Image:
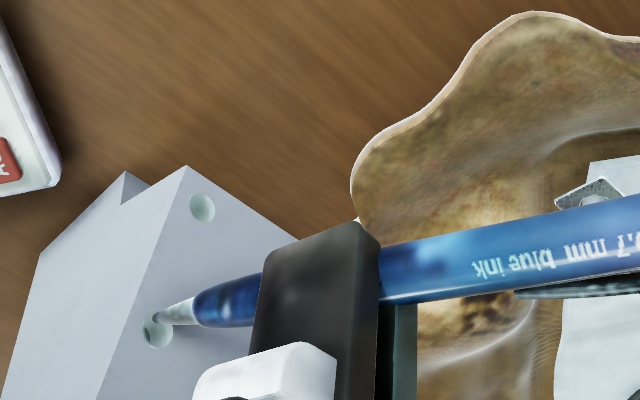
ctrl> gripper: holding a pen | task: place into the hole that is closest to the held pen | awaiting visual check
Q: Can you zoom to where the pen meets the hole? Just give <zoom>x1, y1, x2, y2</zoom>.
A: <zoom>90, 230, 260, 400</zoom>
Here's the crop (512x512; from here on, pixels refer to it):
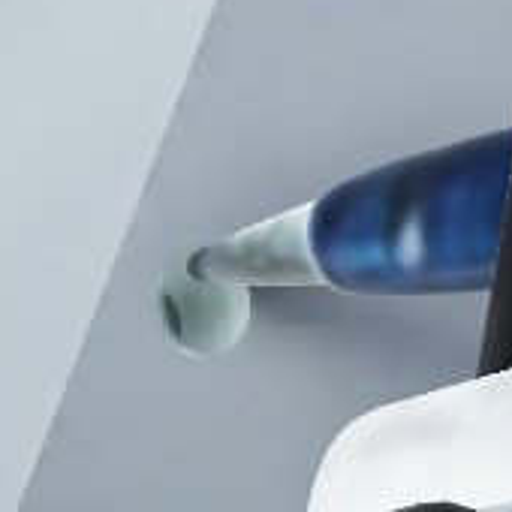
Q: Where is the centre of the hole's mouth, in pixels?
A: (205, 302)
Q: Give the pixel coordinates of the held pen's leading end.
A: (191, 267)
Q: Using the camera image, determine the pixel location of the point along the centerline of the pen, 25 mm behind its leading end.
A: (426, 227)
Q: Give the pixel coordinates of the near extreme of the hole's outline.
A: (162, 318)
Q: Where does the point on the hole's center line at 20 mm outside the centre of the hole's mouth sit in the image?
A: (357, 247)
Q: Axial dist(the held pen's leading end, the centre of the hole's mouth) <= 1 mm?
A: yes
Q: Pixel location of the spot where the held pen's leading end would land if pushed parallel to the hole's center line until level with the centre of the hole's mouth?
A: (188, 268)
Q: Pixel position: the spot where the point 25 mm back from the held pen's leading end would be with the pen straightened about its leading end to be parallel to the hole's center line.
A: (384, 193)
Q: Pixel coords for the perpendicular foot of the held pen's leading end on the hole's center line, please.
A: (208, 301)
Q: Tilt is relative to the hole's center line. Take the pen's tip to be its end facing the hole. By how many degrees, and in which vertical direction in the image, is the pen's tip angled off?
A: 7° up
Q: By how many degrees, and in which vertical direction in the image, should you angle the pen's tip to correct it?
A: 7° down
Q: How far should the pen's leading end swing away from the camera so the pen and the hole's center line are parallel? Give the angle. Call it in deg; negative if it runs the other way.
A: +6
